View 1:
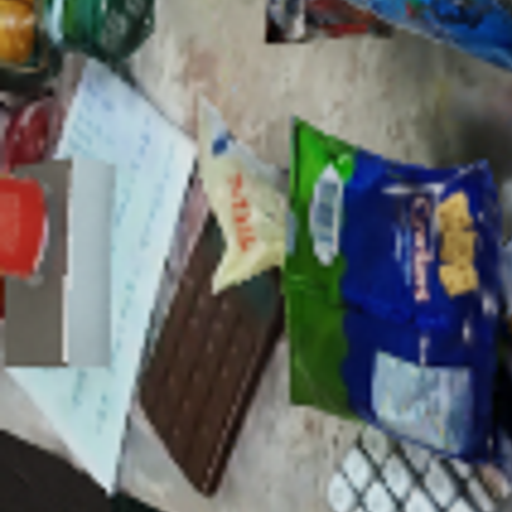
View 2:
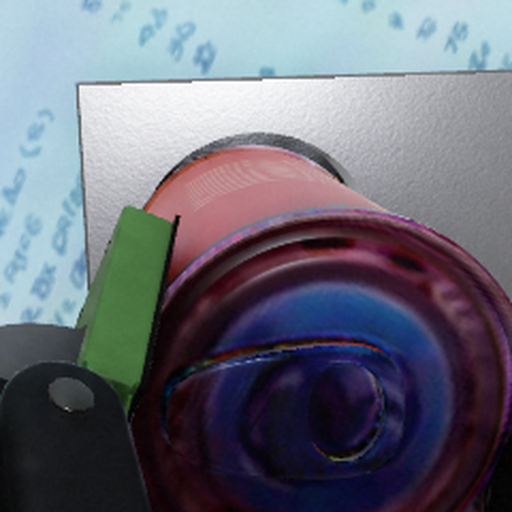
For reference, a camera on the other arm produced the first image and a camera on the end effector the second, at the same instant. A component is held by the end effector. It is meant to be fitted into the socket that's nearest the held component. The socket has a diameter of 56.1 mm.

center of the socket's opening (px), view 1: (36, 233)
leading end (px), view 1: (28, 228)
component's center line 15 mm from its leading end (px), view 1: (8, 225)
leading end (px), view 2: (249, 265)
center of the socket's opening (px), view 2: (258, 253)
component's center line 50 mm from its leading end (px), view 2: (287, 331)
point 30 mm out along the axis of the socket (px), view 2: (276, 280)
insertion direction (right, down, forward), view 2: [-0.10, -0.14, 0.98]
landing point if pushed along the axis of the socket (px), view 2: (247, 260)
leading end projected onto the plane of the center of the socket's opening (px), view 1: (35, 229)
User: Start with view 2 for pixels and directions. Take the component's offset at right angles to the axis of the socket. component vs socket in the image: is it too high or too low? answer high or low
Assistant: low
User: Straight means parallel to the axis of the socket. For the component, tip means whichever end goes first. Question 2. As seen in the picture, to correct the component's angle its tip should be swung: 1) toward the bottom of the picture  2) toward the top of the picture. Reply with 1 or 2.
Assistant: 1
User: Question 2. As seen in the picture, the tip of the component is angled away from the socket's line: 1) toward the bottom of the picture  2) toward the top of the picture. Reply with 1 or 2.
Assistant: 2
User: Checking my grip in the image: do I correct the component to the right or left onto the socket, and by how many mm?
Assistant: Right, 3 mm
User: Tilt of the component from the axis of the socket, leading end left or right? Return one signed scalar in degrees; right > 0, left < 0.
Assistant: -1
